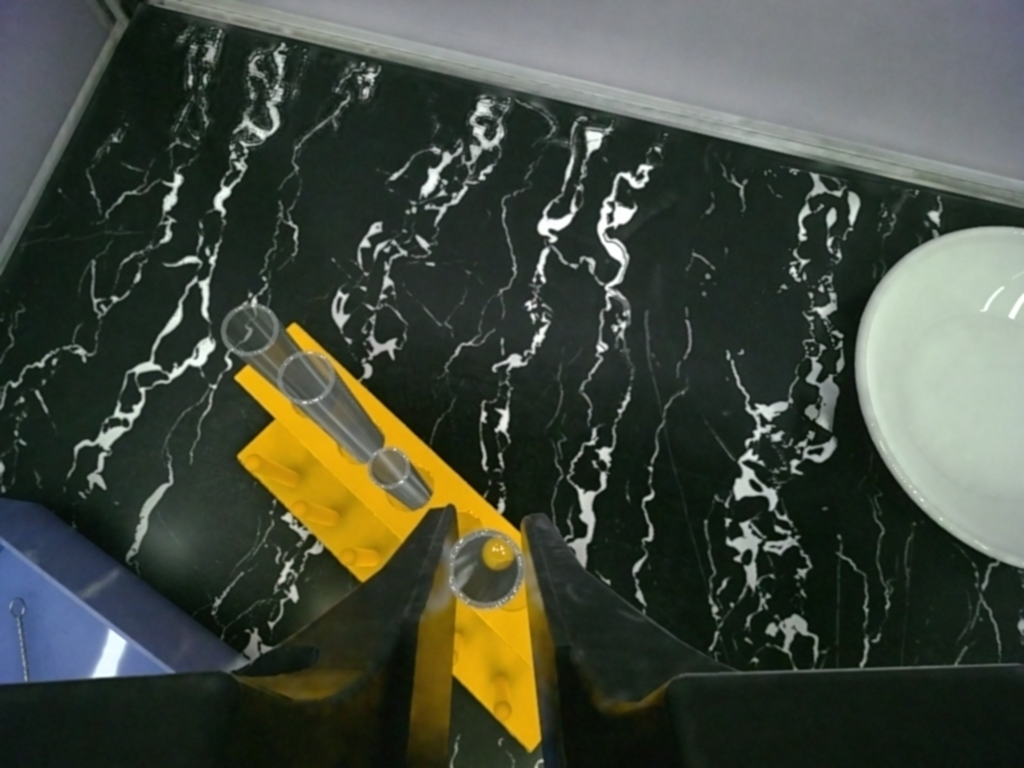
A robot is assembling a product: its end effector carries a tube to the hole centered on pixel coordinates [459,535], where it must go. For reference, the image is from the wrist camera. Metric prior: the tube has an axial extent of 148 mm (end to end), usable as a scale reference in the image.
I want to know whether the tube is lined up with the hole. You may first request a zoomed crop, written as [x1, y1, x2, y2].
[400, 480, 580, 660]
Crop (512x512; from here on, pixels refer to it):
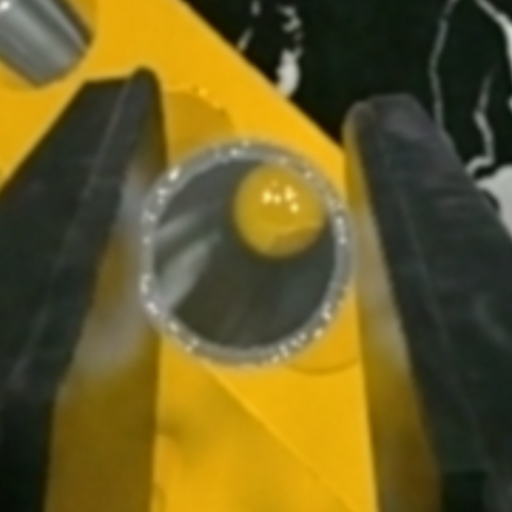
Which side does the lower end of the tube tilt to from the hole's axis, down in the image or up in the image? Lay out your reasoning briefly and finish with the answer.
Lower end at (281, 207)
50 mm back along its center line: (274, 216)
If it were straight, that would be at (287, 200)
The difference has a component of 16.5 px down in the image
At about 8.57 px/mm, that's 16.5 / 8.57 = 1.9 mm
Its rear end leans asin(1.9 / 50) = 2° that way, so its lower end points up in the image
Final answer: up
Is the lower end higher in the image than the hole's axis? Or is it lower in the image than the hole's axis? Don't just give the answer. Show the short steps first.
Lower end at (281, 207), hole at (170, 156)
Gap along the axis ≈ 22.2 mm
Pushed straight in, it lands at (279, 210)
Its miss has a component of 53.9 px down in the image
Scale that way ≈ 6.49 px/mm
Offset = 53.9 / 6.49 = 8.3 mm
Final answer: lower
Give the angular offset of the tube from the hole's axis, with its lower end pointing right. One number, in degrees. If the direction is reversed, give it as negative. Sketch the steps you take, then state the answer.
Lower end at (281, 207)
50 mm back along its center line: (274, 216)
If it were straight, that would be at (287, 200)
The difference has a component of 13.4 px left
At about 8.3 px/mm, that's 13.4 / 8.3 = 1.6 mm
Its rear end leans asin(1.6 / 50) = 2° that way, so its lower end points right
Final answer: +2
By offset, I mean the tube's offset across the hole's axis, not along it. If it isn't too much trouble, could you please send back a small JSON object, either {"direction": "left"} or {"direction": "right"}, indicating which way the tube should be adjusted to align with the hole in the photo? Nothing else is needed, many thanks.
{"direction": "left"}
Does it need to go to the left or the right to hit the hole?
left
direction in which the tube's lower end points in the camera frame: [0.00, 0.23, 0.97]
